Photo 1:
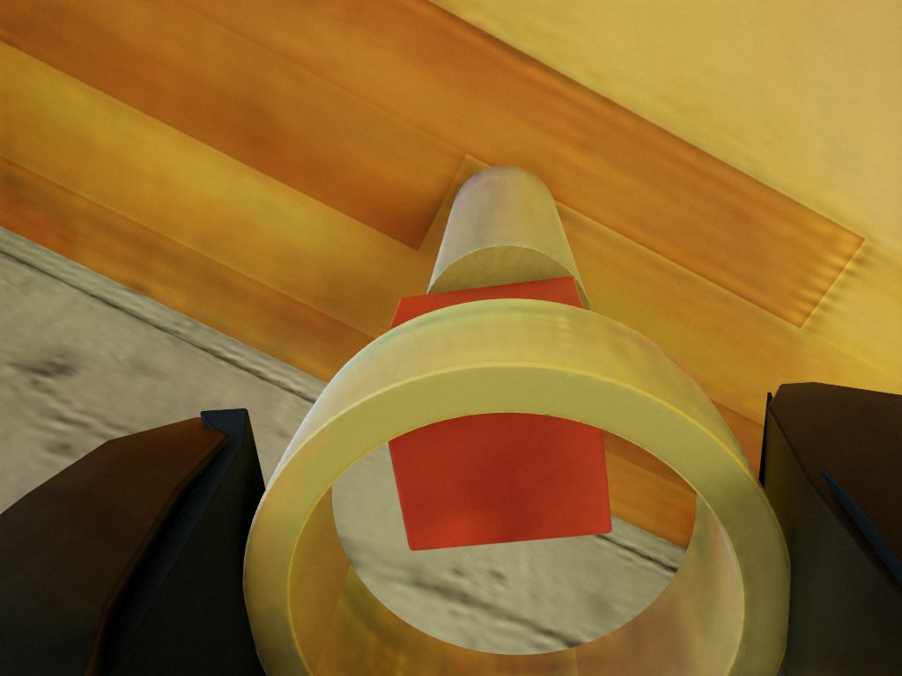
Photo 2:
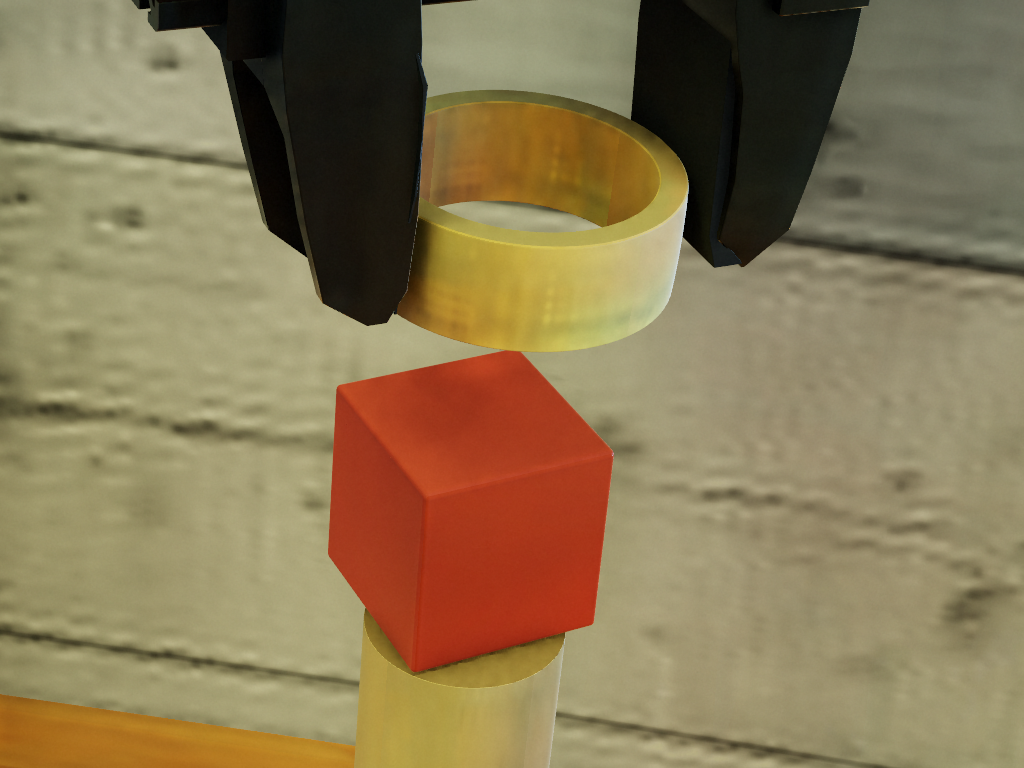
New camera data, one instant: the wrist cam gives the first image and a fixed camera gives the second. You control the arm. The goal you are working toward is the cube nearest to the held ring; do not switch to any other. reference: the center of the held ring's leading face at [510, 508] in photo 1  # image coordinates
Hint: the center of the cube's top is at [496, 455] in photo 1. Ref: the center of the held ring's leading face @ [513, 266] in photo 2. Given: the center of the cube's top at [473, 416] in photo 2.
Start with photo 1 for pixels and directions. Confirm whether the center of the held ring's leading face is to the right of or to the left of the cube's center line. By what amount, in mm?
right, 1.5 mm

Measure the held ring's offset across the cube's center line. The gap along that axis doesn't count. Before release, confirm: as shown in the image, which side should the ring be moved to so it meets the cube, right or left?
Left

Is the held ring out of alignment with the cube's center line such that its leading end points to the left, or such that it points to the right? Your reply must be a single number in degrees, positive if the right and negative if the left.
1

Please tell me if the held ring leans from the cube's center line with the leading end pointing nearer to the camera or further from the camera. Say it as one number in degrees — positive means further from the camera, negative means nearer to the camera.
1

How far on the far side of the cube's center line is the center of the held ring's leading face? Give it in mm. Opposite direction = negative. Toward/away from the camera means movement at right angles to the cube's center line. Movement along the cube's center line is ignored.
-12.2

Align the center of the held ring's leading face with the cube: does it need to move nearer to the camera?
no
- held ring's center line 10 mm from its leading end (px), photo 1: [510, 576]
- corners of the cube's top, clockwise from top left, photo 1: [370, 369], [597, 343], [614, 536], [408, 555]
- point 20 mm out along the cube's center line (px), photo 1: [495, 544]
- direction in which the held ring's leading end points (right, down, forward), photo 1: [0.08, -0.34, 0.94]
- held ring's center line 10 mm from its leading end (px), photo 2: [522, 197]
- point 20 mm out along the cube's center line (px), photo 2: [485, 293]
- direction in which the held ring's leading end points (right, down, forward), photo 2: [-0.11, 0.83, 0.55]
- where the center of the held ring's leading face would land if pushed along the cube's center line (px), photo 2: [494, 467]
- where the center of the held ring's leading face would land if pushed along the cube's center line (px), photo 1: [507, 373]

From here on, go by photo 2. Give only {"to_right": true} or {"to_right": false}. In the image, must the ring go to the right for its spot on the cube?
{"to_right": false}

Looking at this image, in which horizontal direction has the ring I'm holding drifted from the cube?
To the right.
